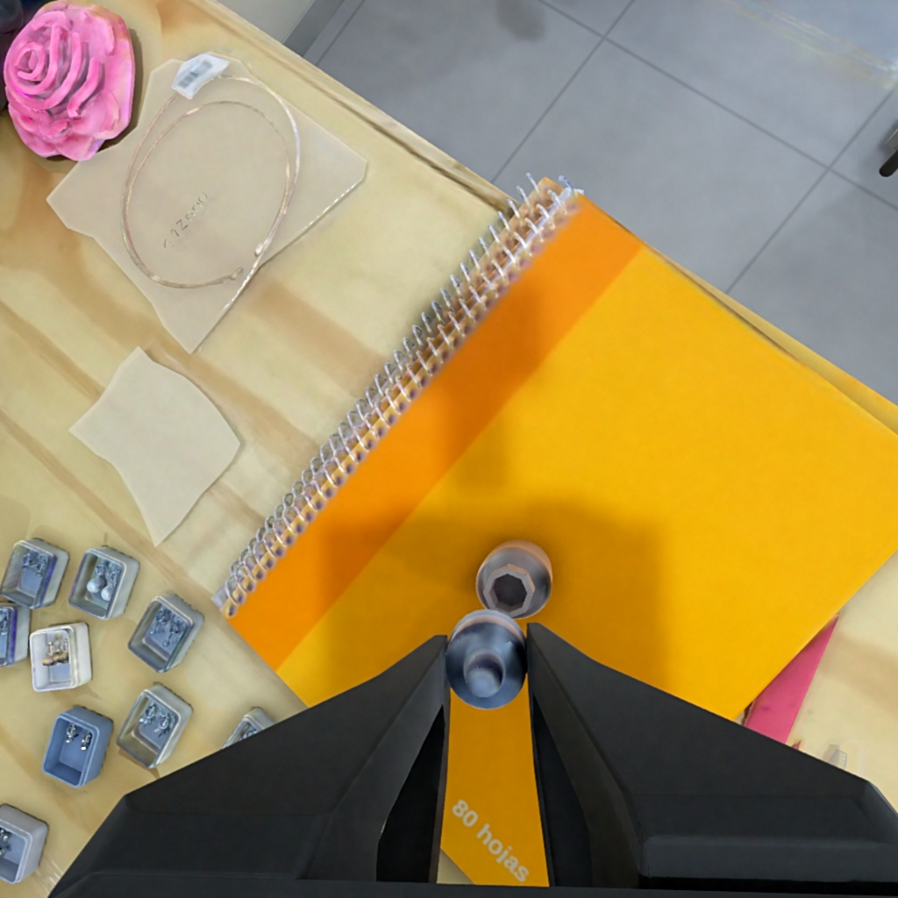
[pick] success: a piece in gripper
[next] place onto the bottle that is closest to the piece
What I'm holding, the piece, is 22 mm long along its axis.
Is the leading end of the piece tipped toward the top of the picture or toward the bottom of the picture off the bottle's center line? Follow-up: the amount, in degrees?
down, 3°
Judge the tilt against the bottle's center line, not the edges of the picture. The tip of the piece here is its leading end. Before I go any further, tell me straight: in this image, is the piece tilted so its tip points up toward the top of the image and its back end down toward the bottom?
No
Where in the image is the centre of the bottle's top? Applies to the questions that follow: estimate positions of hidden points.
(508, 592)
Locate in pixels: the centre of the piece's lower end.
(488, 651)
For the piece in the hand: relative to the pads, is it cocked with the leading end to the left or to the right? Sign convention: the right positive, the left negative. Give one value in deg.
+1
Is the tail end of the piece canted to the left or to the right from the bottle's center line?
right
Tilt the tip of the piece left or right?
Right
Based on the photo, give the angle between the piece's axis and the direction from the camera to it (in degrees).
12°
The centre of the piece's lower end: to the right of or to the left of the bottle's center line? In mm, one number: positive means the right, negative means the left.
-1.1
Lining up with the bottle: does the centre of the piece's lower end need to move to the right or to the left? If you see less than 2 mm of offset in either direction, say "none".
none
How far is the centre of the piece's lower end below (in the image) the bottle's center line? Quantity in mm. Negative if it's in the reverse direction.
+7.0
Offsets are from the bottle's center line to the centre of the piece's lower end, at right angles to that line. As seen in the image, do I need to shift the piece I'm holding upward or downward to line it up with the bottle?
upward
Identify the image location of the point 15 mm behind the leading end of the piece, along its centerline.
(485, 669)
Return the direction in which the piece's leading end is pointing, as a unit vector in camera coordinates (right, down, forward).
[0.10, 0.13, 0.99]
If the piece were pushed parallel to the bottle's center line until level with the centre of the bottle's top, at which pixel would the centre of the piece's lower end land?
(503, 620)
